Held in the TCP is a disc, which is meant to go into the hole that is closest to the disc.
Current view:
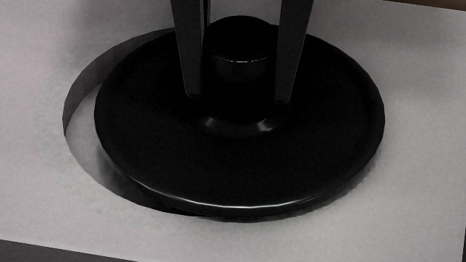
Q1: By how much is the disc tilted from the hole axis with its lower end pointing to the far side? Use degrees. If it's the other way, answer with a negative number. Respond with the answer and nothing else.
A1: -0.6

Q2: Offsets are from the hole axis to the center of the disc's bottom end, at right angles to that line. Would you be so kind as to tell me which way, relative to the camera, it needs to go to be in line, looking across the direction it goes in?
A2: Away from the camera

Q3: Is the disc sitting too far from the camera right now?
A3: No

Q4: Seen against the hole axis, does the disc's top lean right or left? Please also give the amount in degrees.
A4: left, 0.5 deg

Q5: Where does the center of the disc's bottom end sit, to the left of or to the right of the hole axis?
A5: right
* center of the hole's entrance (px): (207, 114)
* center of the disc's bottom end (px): (239, 118)
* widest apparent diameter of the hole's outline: 290 px
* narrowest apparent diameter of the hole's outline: 191 px
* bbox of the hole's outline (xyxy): [63, 25, 353, 216]
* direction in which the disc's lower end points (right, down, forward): [0.00, 0.75, 0.66]
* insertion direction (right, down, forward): [-0.01, 0.74, 0.67]
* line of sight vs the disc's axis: 49.3 deg
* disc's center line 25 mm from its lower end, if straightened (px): (241, 43)
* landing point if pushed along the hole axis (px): (239, 120)
